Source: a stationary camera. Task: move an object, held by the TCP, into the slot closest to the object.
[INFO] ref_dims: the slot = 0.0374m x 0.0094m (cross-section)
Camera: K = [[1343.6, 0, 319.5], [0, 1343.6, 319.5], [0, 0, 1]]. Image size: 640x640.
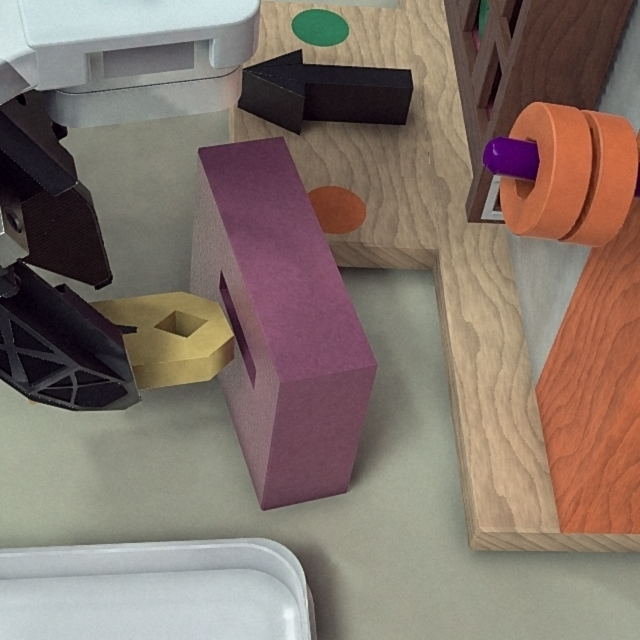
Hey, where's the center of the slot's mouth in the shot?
[237, 328]
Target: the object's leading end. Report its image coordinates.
[226, 330]
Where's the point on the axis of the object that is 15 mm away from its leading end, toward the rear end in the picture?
[174, 337]
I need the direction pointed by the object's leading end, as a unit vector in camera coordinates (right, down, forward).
[0.96, -0.12, 0.26]
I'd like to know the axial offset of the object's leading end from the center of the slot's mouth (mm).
3
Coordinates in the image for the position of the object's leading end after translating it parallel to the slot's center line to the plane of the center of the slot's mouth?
[237, 328]
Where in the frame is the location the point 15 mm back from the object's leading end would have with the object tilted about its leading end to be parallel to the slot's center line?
[174, 339]
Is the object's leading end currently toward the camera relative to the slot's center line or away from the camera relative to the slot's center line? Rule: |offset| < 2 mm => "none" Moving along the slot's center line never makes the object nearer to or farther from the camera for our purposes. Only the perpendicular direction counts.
none
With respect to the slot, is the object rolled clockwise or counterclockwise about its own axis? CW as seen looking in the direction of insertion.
Counterclockwise
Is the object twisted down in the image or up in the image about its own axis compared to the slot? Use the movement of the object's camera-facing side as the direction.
Up
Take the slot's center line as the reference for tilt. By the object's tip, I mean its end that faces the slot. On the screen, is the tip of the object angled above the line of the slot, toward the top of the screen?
No
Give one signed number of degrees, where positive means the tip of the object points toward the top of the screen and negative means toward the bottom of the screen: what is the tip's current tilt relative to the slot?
-3
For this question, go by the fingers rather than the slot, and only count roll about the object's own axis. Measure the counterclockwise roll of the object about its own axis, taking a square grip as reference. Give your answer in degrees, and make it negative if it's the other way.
21
